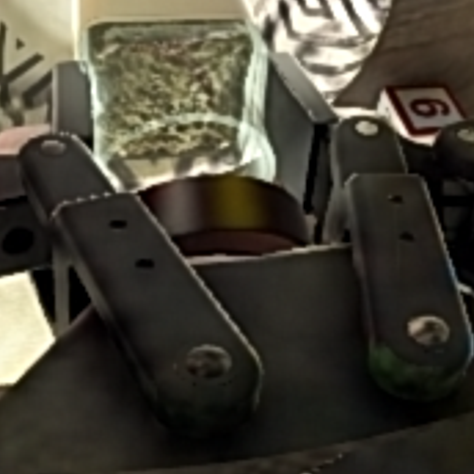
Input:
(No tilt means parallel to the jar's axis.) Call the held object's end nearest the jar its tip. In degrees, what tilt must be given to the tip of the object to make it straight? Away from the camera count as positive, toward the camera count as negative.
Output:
+4.1°

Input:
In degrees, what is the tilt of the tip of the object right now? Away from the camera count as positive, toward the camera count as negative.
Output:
-4.1°

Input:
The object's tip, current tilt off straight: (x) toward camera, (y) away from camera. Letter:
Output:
x

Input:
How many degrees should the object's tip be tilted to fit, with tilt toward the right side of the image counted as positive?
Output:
-1.7°

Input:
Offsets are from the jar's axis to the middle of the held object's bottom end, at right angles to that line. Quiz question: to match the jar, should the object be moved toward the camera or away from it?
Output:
Toward it

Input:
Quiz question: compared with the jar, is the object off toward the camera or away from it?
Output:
Away from it
